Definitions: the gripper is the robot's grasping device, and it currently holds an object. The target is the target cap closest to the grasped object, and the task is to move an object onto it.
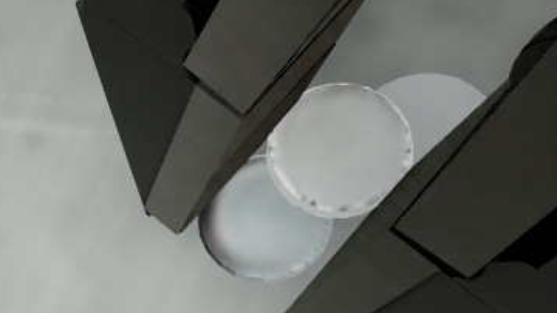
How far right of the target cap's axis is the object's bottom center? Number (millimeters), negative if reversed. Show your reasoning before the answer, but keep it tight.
Bottom at (336, 152), target cap at (264, 216)
Gap along the axis ≈ 3.6 mm
Pushed straight on, it lands at (334, 158)
Its miss has a component of 73.3 px right
Scale that way ≈ 7.22 px/mm
Offset = 73.3 / 7.22 = 10.2 mm
So: 10.2
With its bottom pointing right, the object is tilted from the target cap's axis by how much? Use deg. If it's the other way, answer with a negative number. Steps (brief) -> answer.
Bottom at (336, 152)
10 mm back along its center line: (348, 132)
If it were straight, that would be at (343, 134)
The difference has a component of 5.9 px right
At about 8.19 px/mm, that's 5.9 / 8.19 = 0.7 mm
Its tail end leans asin(0.7 / 10) = 4° that way, so its bottom points left
So: -4
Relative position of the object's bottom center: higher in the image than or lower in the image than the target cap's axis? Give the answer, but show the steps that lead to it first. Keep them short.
Bottom at (336, 152), target cap at (264, 216)
Gap along the axis ≈ 3.6 mm
Pushed straight on, it lands at (334, 158)
Its miss has a component of 54.3 px up in the image
Scale that way ≈ 6.66 px/mm
Offset = 54.3 / 6.66 = 8.2 mm
So: higher
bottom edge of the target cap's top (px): (266, 281)
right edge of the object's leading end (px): (410, 148)
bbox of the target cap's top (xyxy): [197, 153, 333, 281]
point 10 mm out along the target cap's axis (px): (264, 204)
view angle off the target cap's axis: 10 deg
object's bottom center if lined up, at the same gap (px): (264, 212)
